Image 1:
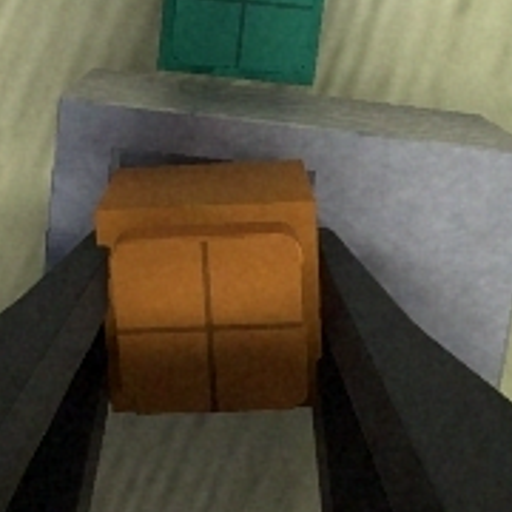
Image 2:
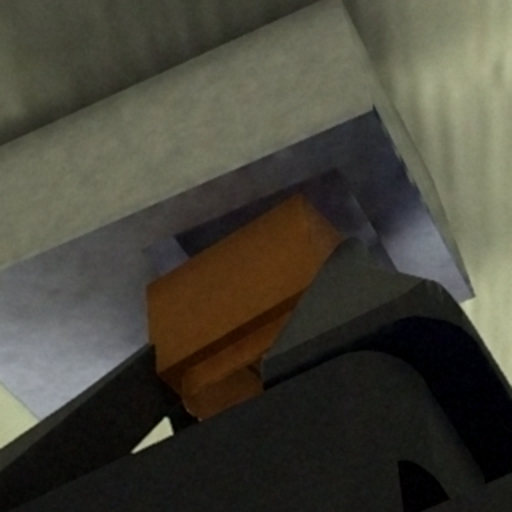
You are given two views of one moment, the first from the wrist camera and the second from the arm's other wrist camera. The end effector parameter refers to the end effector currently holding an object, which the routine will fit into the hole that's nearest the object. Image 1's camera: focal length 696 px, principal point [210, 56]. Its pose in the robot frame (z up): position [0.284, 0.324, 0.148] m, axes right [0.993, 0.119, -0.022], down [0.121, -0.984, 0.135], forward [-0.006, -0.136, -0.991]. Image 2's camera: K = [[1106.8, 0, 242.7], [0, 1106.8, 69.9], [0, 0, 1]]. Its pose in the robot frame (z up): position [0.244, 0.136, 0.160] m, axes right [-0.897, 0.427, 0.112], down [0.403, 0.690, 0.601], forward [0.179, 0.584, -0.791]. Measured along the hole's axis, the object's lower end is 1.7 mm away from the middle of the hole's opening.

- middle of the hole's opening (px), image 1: [201, 256]
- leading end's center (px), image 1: [214, 252]
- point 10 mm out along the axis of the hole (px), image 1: [199, 282]
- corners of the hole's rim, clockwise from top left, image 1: [111, 145], [316, 171], [288, 363], [91, 338]
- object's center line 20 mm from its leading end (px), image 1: [210, 313]
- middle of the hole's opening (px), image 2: [281, 272]
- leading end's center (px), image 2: [275, 290]
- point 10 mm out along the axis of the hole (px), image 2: [289, 318]
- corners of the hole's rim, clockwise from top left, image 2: [139, 249], [336, 166], [412, 294], [233, 365]
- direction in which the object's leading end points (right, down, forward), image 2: [-0.11, -0.58, 0.81]
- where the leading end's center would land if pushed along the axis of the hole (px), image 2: [274, 283]
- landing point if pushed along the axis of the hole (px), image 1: [214, 248]

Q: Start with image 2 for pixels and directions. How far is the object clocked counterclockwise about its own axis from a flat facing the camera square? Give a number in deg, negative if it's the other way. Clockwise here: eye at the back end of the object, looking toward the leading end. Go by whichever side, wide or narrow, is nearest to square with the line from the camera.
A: 28

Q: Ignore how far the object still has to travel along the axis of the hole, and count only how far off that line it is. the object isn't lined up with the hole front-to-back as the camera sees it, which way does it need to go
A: forward, toward the camera

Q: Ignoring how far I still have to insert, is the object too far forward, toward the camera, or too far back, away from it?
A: It's too far back.

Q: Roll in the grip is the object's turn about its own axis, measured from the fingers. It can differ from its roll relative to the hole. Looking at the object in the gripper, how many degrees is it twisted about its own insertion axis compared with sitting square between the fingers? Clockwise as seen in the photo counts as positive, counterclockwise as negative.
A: -5°

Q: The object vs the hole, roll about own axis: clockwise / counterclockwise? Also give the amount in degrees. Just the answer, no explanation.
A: counterclockwise, 10°

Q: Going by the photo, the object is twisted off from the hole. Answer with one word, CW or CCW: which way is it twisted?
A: CCW

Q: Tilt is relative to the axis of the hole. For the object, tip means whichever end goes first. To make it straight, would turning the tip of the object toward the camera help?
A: Yes

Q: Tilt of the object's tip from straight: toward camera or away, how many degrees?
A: Away, 2°

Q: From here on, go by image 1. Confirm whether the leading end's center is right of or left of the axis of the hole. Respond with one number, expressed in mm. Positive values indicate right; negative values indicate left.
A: 2

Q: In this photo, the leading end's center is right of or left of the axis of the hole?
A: right
